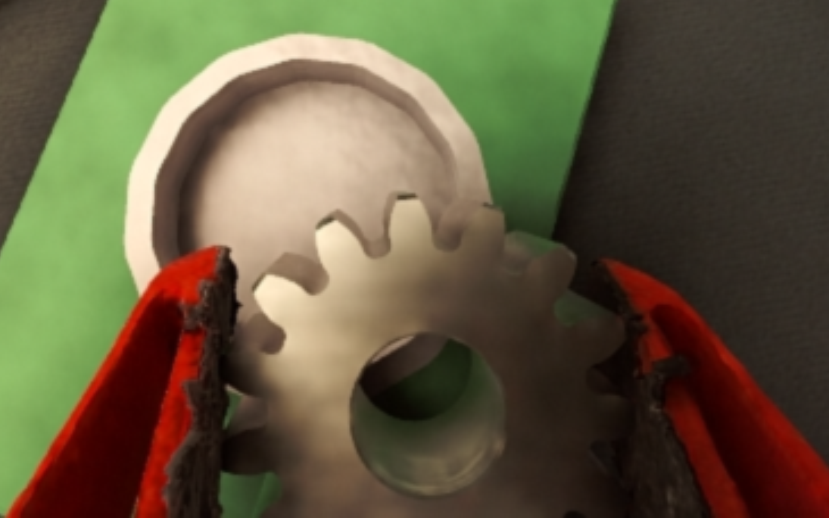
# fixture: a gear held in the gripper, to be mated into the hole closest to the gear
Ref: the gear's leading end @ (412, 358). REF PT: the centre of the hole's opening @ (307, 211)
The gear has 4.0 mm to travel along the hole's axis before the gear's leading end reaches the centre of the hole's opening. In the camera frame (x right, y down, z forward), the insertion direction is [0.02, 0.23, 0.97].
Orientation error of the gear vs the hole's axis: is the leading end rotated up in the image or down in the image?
up
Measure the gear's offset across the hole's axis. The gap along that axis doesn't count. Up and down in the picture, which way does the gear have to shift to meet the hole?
Up
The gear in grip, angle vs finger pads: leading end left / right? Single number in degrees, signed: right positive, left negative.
-0.5
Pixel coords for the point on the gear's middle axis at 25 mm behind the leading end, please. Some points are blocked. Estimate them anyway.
(428, 413)
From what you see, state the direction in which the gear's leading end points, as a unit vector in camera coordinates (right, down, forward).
[0.01, 0.14, 0.99]
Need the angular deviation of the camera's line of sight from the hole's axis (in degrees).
5.5 degrees
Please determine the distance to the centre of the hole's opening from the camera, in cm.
11.5 cm
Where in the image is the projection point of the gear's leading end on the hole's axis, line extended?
(305, 210)
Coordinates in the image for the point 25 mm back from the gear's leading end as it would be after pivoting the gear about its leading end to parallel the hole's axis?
(425, 389)
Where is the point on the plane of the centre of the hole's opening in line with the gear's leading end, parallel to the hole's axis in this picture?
(411, 355)
